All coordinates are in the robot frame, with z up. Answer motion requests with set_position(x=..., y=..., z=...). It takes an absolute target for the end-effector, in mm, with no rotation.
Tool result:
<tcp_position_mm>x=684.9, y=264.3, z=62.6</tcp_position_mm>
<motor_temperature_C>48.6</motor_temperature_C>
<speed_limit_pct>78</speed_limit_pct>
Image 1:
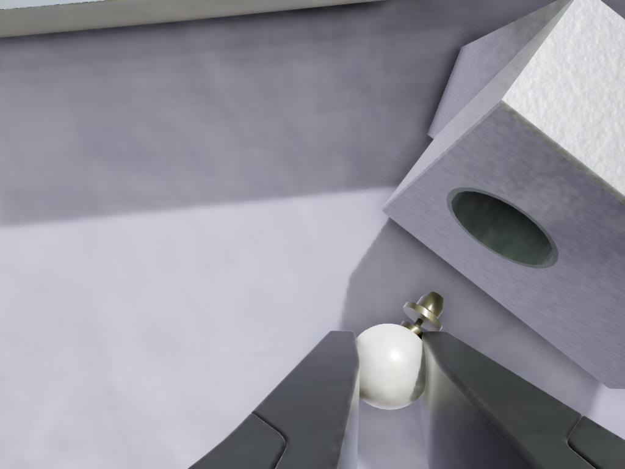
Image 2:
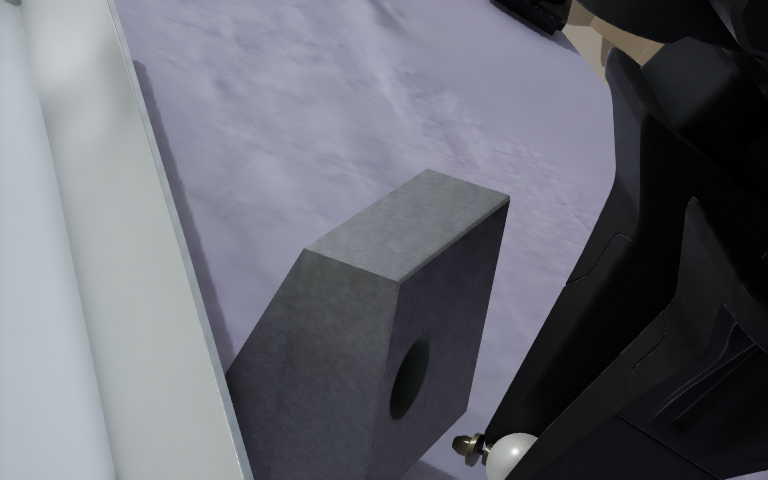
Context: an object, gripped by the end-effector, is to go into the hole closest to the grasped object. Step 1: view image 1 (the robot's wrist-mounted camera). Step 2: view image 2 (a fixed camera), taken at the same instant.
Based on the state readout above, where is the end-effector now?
x=684.9, y=264.3, z=62.6
